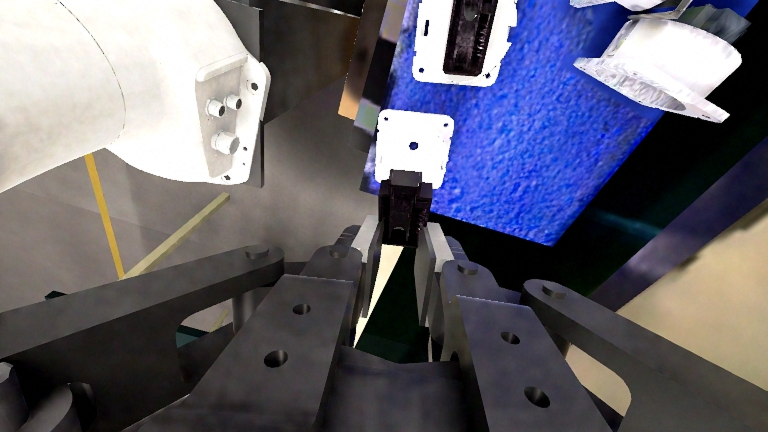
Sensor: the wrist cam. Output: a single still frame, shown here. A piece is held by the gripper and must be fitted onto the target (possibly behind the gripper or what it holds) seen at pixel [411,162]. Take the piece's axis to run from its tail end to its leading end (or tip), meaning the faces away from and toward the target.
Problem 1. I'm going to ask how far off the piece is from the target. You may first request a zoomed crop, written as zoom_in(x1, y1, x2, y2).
zoom_in(270, 80, 530, 340)
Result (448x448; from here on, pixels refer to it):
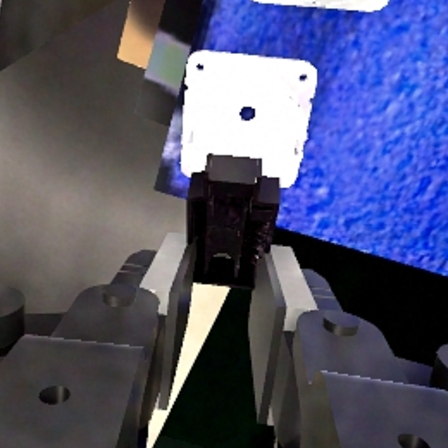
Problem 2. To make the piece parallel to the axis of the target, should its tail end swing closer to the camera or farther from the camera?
closer
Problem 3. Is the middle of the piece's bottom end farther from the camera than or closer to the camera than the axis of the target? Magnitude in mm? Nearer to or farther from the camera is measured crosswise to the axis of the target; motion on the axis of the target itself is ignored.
closer, 8.7 mm
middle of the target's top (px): (243, 142)
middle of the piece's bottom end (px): (231, 215)
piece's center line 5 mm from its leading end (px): (229, 232)
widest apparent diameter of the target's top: 125 px
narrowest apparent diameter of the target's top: 117 px
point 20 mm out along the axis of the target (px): (242, 168)
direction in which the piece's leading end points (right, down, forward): [0.12, -0.76, 0.64]
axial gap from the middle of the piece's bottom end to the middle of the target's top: 61.3 mm
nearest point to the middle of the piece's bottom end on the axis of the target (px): (239, 248)
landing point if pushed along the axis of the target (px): (238, 116)
